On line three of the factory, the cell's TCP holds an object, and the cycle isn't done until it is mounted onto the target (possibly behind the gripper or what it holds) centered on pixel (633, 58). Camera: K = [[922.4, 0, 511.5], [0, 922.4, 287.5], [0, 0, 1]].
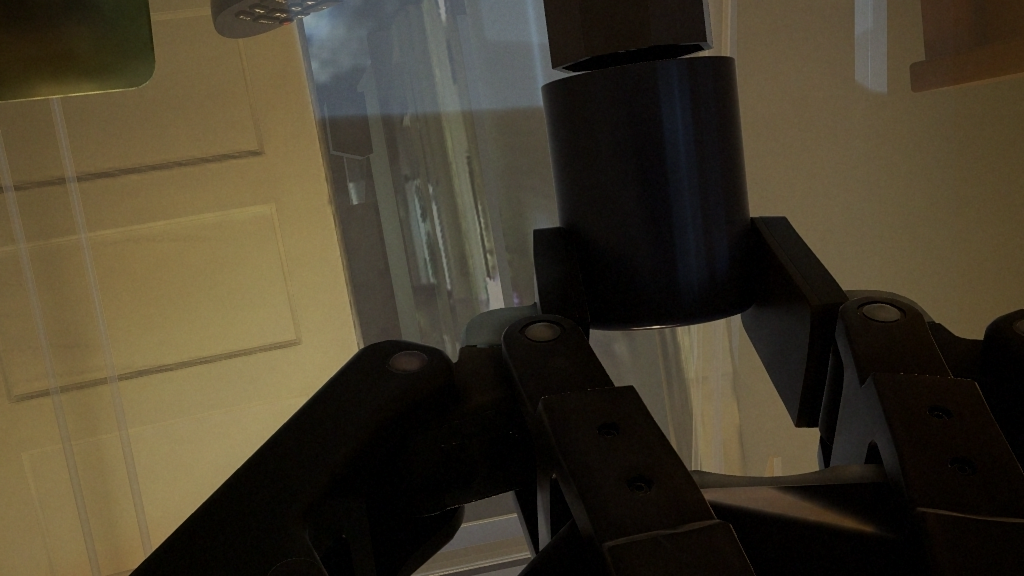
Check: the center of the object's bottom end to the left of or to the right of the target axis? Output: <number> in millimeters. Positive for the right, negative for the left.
0.2

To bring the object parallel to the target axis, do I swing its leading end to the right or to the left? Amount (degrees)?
left, 0.4°

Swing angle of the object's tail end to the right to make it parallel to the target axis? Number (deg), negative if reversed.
0.4

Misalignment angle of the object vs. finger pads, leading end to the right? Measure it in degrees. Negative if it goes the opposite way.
-4.8
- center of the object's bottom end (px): (636, 73)
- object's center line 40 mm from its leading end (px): (661, 293)
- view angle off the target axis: 83.7°
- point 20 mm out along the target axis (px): (647, 171)
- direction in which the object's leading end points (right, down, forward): [-0.13, -0.99, -0.11]
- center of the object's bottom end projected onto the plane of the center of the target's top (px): (634, 59)
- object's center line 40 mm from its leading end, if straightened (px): (663, 293)
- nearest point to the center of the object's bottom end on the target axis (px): (635, 73)
